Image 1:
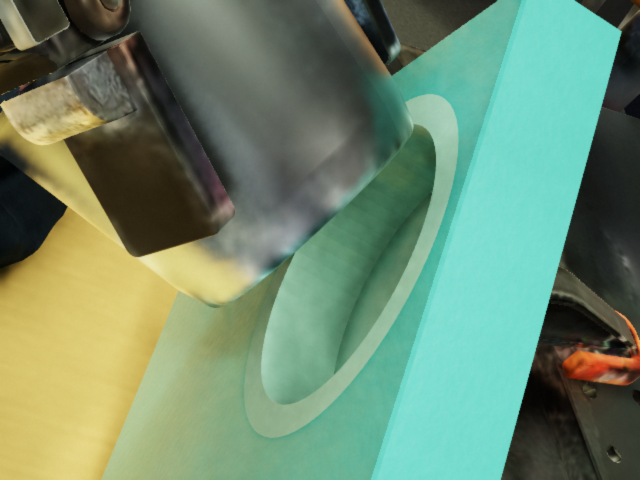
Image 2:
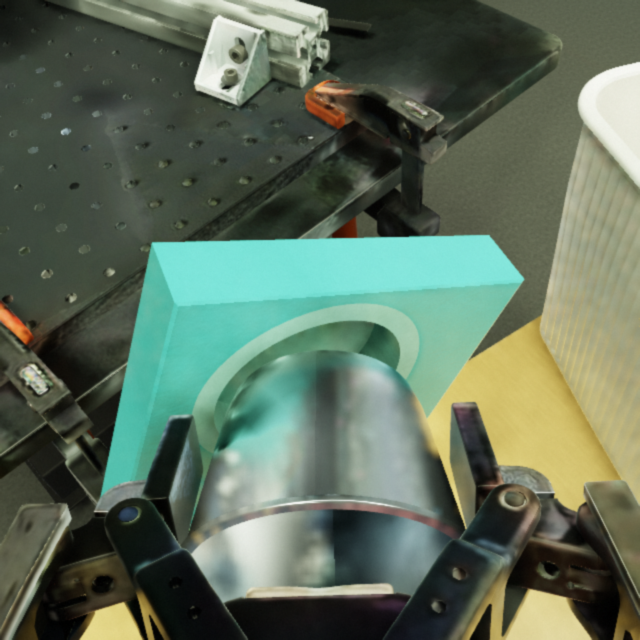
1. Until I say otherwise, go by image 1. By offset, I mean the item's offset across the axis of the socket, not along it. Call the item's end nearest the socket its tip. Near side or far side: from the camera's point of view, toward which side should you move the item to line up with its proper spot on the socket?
Far side
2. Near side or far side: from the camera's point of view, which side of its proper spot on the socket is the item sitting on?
Near side
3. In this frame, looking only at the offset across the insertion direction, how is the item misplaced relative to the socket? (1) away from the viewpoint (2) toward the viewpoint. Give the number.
2
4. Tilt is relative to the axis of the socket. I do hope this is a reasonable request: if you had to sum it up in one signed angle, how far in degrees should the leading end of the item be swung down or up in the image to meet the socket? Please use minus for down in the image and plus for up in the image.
+19°
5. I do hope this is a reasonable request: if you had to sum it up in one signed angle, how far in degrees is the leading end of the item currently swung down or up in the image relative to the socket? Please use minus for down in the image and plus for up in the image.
-19°
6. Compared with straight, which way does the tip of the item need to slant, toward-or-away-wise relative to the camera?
Away from the camera
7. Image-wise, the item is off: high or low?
High
